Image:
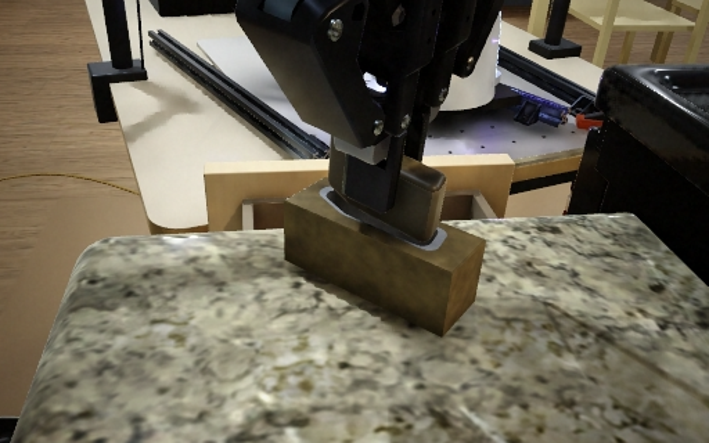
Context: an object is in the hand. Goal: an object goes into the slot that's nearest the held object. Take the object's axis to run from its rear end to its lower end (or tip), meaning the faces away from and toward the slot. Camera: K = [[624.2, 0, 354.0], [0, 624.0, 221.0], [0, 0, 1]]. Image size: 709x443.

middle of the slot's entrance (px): (376, 216)
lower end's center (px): (377, 210)
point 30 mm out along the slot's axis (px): (381, 151)
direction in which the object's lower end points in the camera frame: [-0.08, 0.77, 0.63]
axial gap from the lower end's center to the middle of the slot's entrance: 3.0 mm
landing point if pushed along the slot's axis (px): (377, 216)
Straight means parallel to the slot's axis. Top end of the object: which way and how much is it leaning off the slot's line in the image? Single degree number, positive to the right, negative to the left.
2.7°
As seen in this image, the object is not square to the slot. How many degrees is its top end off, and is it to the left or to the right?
2.7 degrees, to the right
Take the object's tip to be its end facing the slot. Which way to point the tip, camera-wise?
Toward the camera.
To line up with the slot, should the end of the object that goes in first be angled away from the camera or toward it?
toward
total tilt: 7.0°
